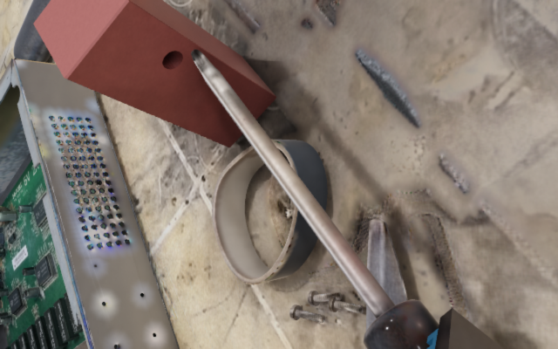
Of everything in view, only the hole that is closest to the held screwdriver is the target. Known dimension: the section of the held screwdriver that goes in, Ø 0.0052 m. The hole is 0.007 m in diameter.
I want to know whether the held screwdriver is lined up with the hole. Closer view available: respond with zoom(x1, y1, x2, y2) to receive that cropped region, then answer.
zoom(140, 0, 260, 120)
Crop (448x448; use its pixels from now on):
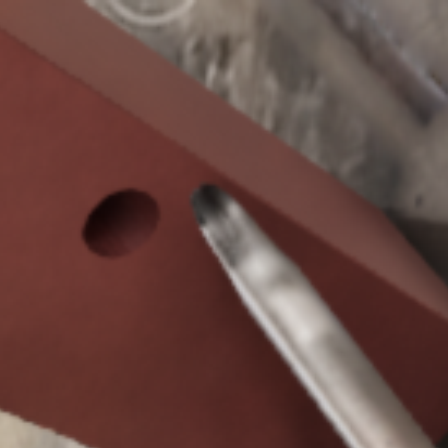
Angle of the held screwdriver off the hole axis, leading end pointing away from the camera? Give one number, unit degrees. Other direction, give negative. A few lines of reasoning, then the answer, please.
Leading end at (199, 189)
30 mm back along its center line: (373, 426)
If it were straight, that would be at (381, 417)
The difference has a component of 2.5 px further from the camera
At about 7.8 px/mm, that's 2.5 / 7.8 = 0.3 mm
Its back end leans asin(0.3 / 30) = 1° that way, so its leading end points nearer to the camera
Answer: -1
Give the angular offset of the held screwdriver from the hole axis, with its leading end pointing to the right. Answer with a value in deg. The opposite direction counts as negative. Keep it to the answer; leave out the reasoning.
2
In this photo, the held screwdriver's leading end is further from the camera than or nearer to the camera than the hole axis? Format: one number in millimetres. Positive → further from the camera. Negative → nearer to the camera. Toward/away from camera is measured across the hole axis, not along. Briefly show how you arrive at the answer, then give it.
Leading end at (199, 189), hole at (121, 224)
Gap along the axis ≈ 4.2 mm
Pushed straight in, it lands at (176, 160)
Its miss has a component of 16.9 px nearer to the camera
Scale that way ≈ 8.7 px/mm
Offset = 16.9 / 8.7 = 1.9 mm
Answer: -1.9
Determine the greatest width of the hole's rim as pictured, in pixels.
83
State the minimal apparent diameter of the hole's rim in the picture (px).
61
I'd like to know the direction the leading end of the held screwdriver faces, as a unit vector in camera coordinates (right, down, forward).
[-0.52, -0.72, 0.47]
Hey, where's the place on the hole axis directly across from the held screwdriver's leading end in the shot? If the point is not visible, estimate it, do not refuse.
(143, 253)
